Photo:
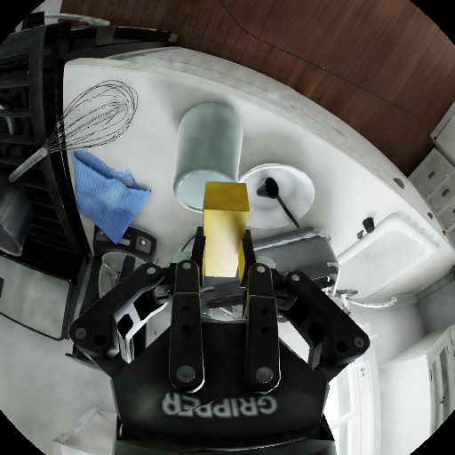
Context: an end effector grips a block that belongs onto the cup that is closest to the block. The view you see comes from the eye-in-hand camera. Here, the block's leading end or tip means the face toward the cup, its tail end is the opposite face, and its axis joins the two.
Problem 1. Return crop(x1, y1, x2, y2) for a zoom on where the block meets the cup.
crop(140, 110, 310, 280)
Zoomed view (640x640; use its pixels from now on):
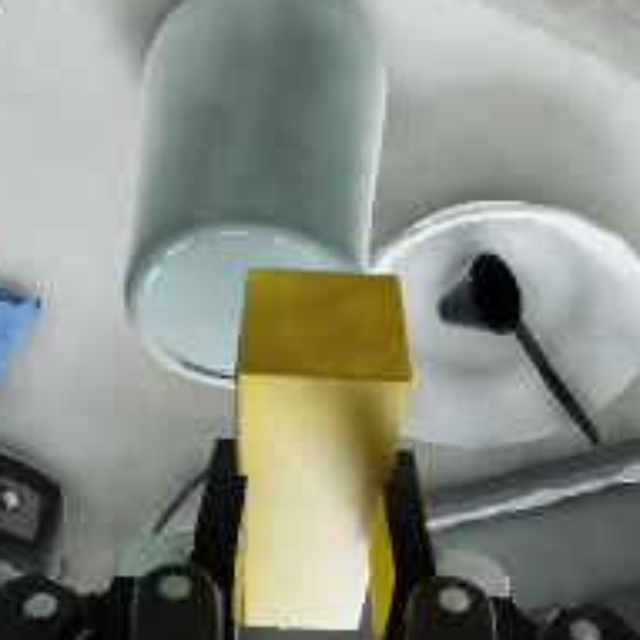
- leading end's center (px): [310, 426]
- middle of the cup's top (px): [242, 310]
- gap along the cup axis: 32 mm
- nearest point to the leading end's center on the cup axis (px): [233, 414]
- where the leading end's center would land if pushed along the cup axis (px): [310, 322]

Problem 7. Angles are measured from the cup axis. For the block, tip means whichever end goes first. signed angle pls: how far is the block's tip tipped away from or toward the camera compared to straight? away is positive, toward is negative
+3°

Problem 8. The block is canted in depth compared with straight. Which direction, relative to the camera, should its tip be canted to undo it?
Toward the camera

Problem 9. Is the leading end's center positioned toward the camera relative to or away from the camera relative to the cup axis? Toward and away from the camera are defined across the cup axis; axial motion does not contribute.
away

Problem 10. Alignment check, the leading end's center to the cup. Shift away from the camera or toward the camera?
toward
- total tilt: 3°
